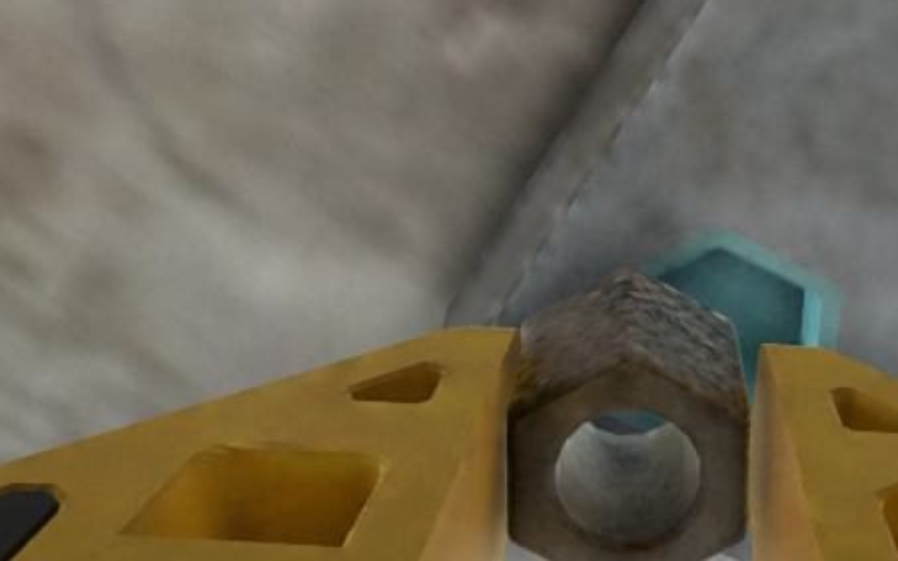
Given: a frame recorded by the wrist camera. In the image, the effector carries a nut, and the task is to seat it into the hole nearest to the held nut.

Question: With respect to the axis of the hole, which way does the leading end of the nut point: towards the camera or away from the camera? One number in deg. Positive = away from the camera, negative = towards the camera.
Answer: 10

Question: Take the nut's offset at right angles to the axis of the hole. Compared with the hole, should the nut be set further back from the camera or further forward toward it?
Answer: Further back

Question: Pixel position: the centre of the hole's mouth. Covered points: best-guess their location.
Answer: [713, 347]

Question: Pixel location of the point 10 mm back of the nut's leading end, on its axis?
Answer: [628, 448]

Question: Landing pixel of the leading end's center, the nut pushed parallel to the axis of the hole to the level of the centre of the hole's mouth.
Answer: [627, 326]
